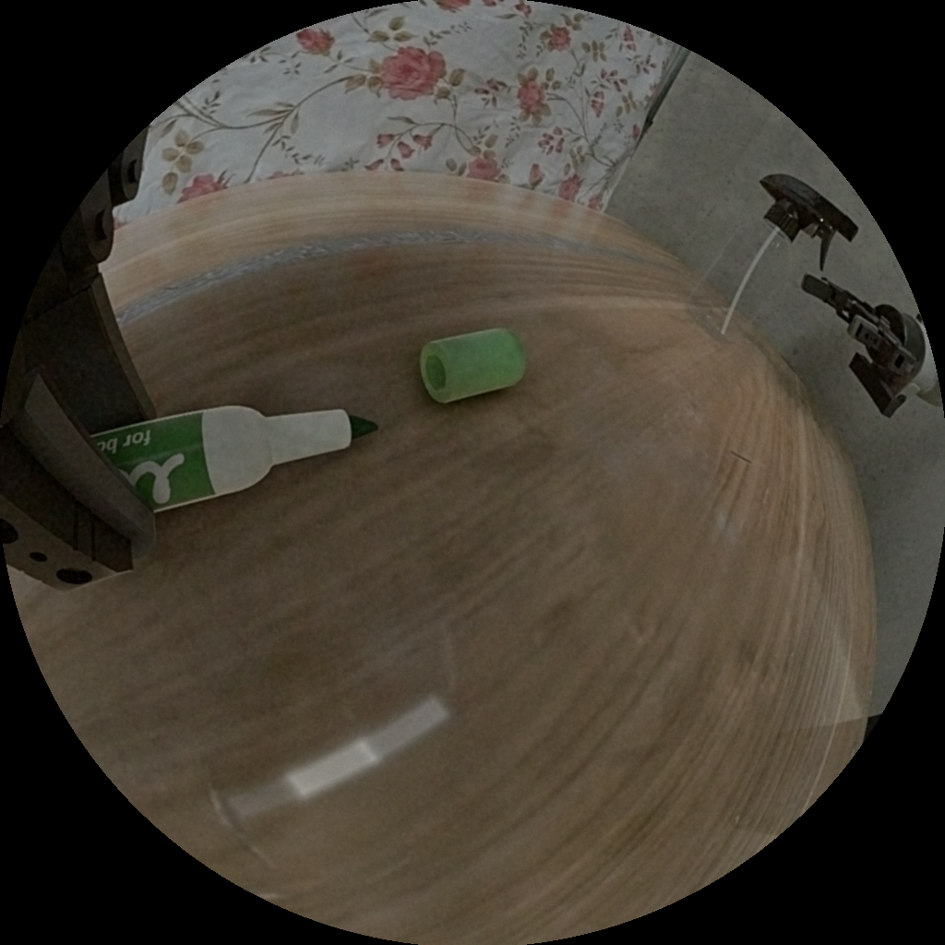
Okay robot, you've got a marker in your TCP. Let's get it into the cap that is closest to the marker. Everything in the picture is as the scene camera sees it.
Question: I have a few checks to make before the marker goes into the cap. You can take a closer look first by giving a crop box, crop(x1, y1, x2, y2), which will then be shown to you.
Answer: crop(240, 310, 570, 640)
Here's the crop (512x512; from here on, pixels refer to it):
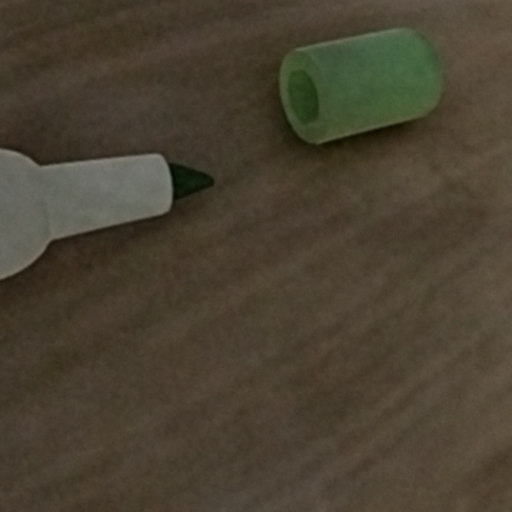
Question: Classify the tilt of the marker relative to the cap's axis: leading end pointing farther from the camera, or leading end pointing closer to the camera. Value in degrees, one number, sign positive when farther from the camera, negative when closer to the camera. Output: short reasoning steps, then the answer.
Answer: If it were straight, the marker would be seen about 74° from end-on
It's seen about 69° from end-on
Its back end leans 74 - 69 = 5° closer to the camera, so its leading end points farther from the camera
Final answer: +5
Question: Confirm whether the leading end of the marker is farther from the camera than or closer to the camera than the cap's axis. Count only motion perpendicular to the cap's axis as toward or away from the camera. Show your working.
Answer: Leading end at (211, 178), cap at (302, 97)
Gap along the axis ≈ 19.5 mm
Pushed straight in, it lands at (327, 140)
Its miss has a component of 12.2 px closer to the camera
Scale that way ≈ 3.12 px/mm
Offset = 12.2 / 3.12 = 3.9 mm
Final answer: closer
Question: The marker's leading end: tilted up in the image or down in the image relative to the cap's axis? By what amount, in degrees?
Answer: 10° down
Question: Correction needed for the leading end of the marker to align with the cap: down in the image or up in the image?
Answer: up
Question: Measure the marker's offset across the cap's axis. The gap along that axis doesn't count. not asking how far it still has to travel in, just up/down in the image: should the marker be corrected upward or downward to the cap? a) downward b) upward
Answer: b
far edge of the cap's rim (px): (289, 102)
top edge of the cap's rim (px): (294, 68)
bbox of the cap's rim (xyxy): [287, 68, 319, 125]
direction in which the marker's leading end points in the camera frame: [0.78, -0.20, 0.60]
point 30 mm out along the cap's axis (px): (119, 151)
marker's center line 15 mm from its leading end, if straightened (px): (109, 216)
